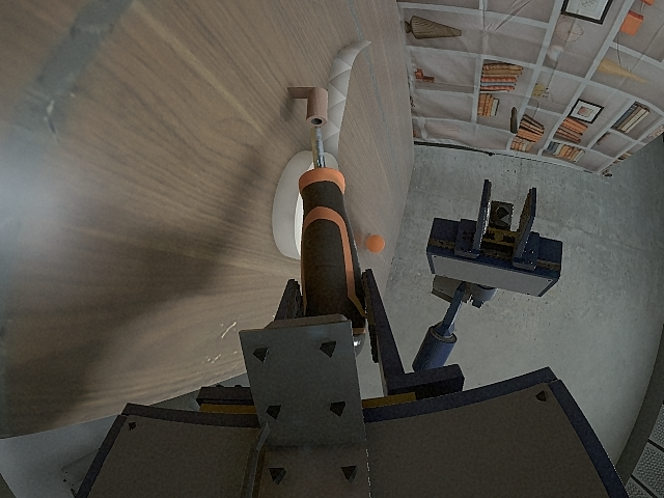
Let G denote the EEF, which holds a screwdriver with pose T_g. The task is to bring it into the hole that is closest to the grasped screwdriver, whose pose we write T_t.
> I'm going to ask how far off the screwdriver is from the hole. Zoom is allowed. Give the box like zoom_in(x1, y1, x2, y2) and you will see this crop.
zoom_in(240, 70, 350, 180)
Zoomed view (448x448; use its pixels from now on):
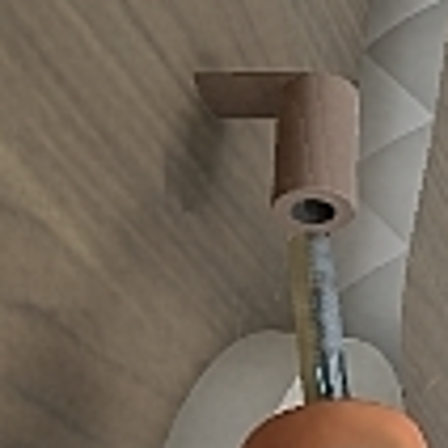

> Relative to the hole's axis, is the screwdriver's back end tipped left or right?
right

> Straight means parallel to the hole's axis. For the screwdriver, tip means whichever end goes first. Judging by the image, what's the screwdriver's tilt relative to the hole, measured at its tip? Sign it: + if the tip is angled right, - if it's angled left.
-6°

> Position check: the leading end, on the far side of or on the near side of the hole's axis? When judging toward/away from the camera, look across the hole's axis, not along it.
near side

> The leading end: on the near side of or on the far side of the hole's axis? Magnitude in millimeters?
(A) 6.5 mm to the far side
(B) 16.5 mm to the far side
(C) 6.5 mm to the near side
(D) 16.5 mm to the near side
C

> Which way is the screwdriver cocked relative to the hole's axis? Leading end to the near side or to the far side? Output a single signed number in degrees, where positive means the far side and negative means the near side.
12

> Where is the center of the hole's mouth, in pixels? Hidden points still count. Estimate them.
(313, 212)

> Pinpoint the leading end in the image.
(309, 244)

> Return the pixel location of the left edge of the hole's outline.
(291, 211)

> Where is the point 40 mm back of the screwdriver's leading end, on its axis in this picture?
(327, 406)

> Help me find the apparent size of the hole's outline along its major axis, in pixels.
44 px

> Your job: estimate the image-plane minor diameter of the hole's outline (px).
24 px

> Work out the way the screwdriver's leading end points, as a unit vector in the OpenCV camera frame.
[-0.11, -0.93, 0.35]

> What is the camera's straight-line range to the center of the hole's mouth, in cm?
25.5 cm

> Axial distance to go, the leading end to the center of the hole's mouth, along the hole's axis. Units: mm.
12.2 mm

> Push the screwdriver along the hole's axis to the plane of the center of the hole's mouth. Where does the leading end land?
(311, 194)
